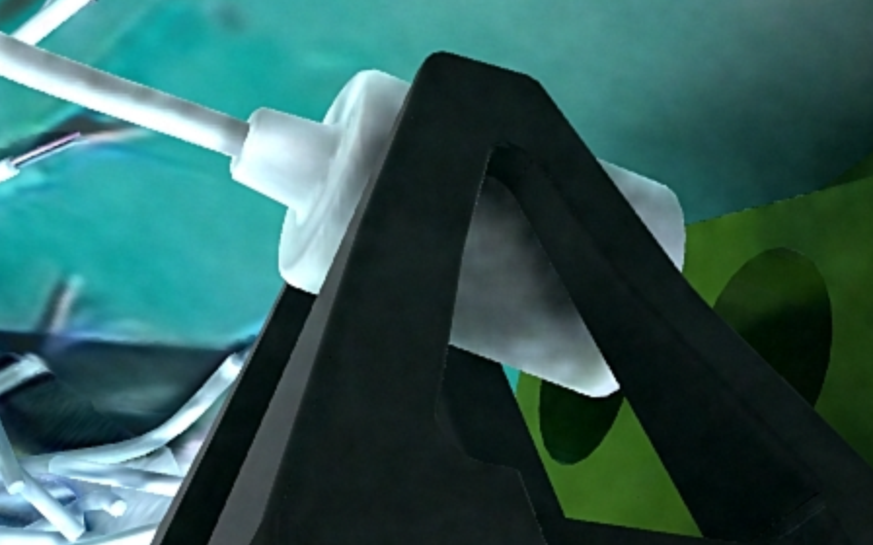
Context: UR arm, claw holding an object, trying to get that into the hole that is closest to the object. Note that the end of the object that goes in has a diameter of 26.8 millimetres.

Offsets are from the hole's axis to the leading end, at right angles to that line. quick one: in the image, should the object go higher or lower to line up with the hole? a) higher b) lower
b
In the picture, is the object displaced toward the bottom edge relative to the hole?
No
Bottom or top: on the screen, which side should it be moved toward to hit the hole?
bottom
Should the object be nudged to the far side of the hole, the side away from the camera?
No
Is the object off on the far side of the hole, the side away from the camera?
Yes
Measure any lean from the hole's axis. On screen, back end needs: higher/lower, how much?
Lower, 2°
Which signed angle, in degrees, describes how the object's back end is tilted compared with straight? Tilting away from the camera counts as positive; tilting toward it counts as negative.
+4°
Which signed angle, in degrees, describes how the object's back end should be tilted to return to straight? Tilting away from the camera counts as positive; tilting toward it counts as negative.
-4°
